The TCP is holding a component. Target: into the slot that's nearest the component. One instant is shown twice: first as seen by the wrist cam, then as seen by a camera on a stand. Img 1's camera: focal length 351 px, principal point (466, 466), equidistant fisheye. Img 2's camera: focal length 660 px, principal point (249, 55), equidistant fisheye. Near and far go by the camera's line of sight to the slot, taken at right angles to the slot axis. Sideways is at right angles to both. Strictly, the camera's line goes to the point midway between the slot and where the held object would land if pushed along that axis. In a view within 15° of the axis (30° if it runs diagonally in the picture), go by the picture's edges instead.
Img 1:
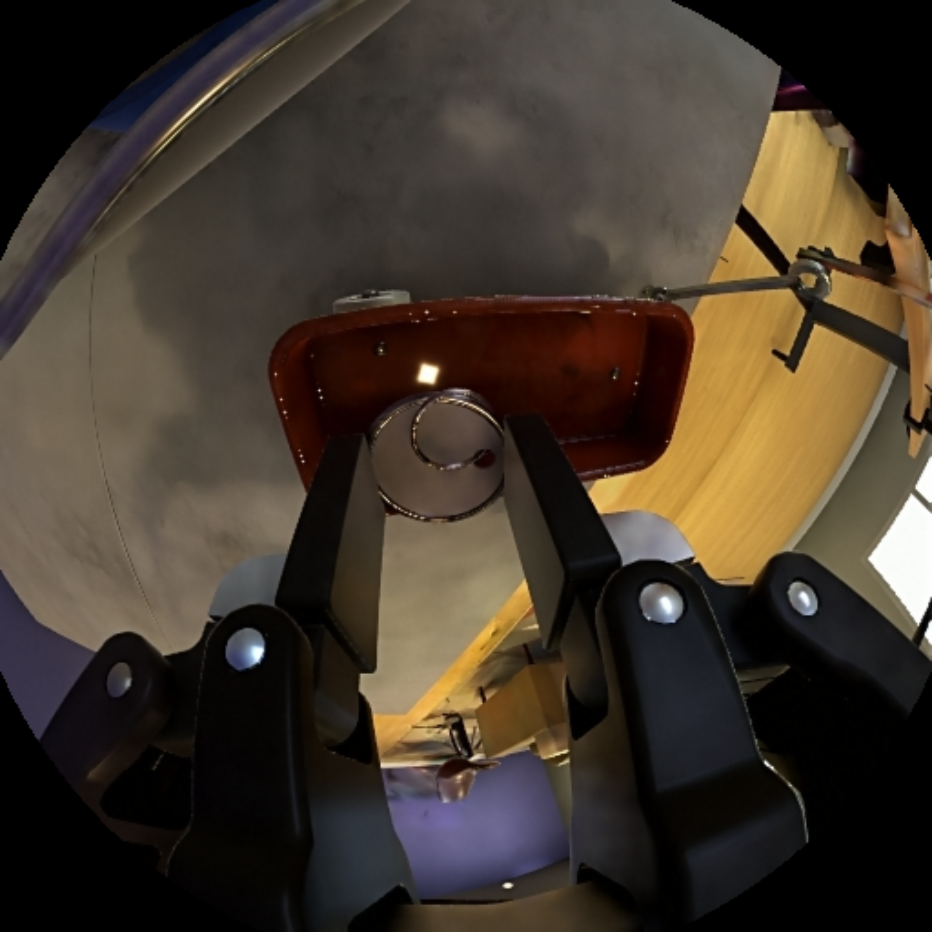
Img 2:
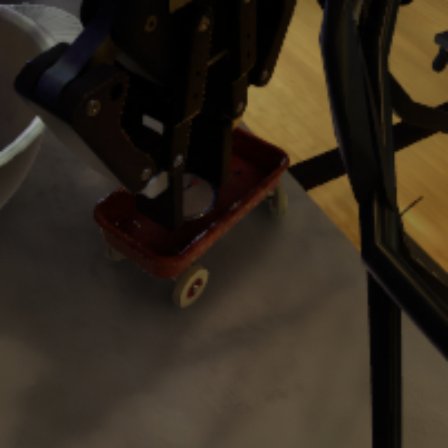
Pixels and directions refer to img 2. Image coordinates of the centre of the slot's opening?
(197, 182)

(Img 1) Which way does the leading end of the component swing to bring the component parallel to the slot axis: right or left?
Left

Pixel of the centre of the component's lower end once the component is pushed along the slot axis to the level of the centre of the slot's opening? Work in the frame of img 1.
(438, 441)

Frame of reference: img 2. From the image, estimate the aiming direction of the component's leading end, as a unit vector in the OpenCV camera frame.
[-0.05, 0.83, 0.56]

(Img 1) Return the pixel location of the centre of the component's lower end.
(442, 457)

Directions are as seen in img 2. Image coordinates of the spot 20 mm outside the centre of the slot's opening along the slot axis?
(200, 149)

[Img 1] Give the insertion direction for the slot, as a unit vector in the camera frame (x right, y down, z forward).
[-0.20, -0.56, 0.80]

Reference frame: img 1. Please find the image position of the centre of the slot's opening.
(516, 411)

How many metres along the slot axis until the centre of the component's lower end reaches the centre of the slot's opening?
0.0064 m

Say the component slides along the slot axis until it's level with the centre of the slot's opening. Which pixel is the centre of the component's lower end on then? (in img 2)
(182, 206)

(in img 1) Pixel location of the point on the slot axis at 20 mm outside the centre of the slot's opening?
(552, 461)

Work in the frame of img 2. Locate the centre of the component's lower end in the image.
(182, 196)

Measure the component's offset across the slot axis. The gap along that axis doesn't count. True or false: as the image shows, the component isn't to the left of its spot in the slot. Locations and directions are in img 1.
False

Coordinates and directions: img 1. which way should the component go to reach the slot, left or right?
right
